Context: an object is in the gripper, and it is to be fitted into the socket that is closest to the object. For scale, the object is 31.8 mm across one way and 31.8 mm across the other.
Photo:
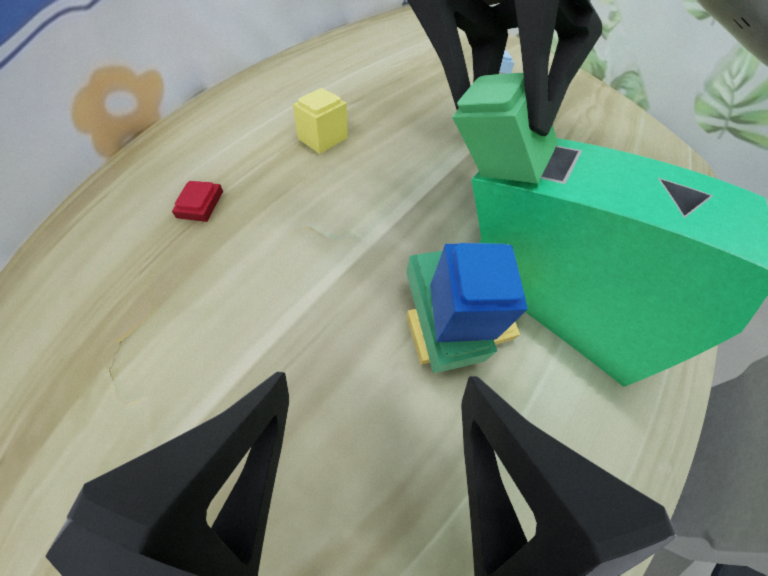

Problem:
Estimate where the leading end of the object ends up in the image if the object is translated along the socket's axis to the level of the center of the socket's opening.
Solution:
[521, 168]
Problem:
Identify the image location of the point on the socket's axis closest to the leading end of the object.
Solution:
[541, 151]
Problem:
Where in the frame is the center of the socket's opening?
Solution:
[542, 159]
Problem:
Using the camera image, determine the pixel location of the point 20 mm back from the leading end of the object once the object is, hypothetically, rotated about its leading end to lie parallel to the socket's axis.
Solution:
[516, 124]
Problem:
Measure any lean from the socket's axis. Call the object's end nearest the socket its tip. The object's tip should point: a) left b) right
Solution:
a
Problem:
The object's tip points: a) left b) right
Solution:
b
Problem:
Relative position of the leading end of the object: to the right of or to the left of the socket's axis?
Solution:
left
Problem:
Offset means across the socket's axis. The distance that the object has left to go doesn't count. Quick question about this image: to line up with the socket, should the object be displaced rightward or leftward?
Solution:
It should be displaced rightward.
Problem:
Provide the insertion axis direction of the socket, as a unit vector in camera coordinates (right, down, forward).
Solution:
[0.30, 0.64, 0.71]
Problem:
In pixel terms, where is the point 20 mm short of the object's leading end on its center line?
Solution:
[508, 128]
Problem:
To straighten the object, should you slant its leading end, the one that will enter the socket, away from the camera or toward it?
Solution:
toward
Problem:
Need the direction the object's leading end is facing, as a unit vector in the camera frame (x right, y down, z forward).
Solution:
[0.51, 0.51, 0.69]
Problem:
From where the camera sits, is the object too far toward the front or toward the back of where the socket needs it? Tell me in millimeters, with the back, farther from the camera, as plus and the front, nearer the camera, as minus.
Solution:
-9 mm
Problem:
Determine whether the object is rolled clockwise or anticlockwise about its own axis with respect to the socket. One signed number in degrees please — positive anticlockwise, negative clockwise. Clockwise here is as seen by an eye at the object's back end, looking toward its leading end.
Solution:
-2.2
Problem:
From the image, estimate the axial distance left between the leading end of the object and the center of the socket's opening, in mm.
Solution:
5
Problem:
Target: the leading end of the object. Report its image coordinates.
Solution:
[520, 160]
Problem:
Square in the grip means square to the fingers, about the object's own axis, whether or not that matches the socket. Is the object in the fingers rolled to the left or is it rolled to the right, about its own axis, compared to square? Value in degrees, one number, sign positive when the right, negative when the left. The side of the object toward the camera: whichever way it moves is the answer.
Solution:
-0.4
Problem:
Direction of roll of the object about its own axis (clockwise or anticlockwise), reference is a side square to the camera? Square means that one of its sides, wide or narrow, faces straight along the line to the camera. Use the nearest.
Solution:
clockwise
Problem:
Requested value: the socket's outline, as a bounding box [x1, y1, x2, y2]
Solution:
[502, 141, 578, 181]
